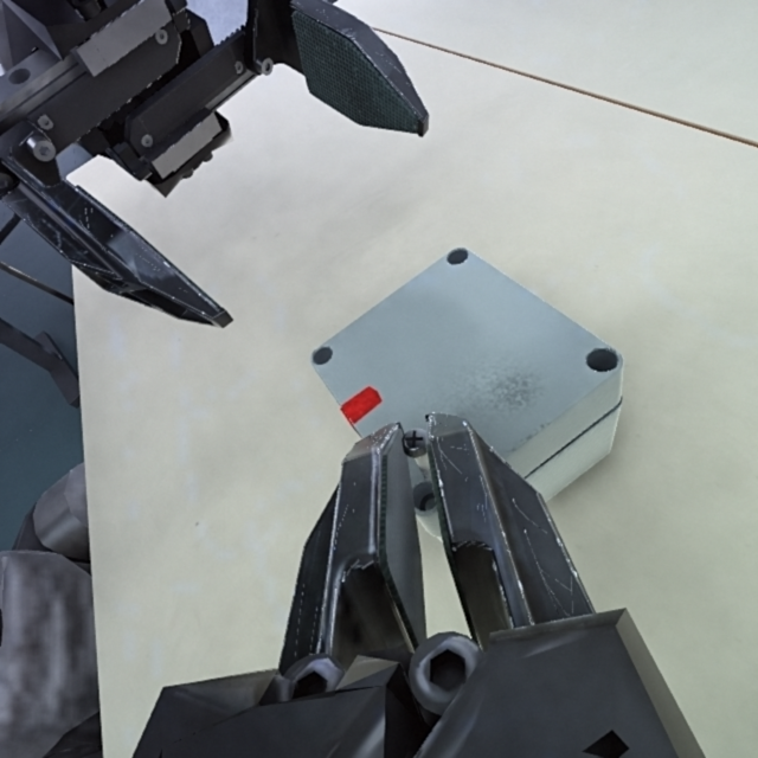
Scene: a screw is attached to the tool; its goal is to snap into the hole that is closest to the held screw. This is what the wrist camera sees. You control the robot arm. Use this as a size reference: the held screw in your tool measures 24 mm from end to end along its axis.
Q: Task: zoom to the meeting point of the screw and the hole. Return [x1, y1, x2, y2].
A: [370, 400, 500, 530]
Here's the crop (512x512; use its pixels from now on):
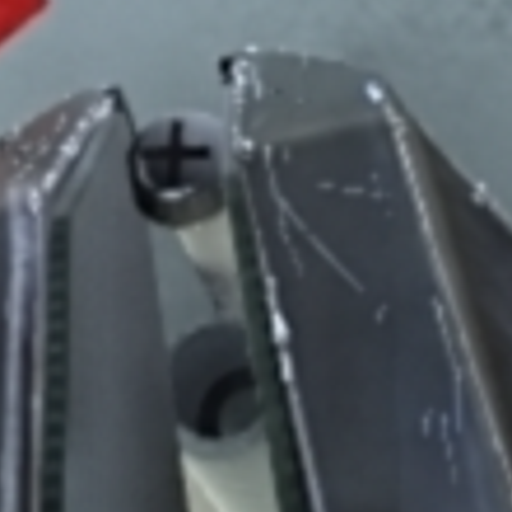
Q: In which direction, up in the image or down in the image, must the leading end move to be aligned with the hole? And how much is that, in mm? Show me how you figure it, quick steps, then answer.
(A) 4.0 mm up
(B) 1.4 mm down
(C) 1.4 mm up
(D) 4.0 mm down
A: Leading end at [248, 304], hole at [217, 378]
Gap along the axis ≈ 2.4 mm
Pushed straight in, it lands at [256, 317]
Its miss has a component of 55.9 px up in the image
Scale that way ≈ 13.87 px/mm
Offset = 55.9 / 13.87 = 4.0 mm
Final answer: D
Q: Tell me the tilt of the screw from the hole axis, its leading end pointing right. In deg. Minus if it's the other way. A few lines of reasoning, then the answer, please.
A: Leading end at [248, 304]
20 mm back along its center line: [189, 181]
If it were straight, that would be at [169, 185]
The difference has a component of 20.6 px right
At about 16.1 px/mm, that's 20.6 / 16.1 = 1.3 mm
Its upper end leans asin(1.3 / 20) = 4° that way, so its leading end points left
Final answer: -4
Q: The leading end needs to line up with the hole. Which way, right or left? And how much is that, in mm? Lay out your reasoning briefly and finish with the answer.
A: Leading end at [248, 304], hole at [217, 378]
Gap along the axis ≈ 2.4 mm
Pushed straight in, it lands at [256, 317]
Its miss has a component of 43.0 px right
Scale that way ≈ 13.97 px/mm
Offset = 43.0 / 13.97 = 3.1 mm
Final answer: 3.1 mm left
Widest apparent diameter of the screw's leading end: 62 px
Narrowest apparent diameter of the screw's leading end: 57 px
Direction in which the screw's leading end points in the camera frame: [0.27, 0.54, 0.79]
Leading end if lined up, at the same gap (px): [208, 366]
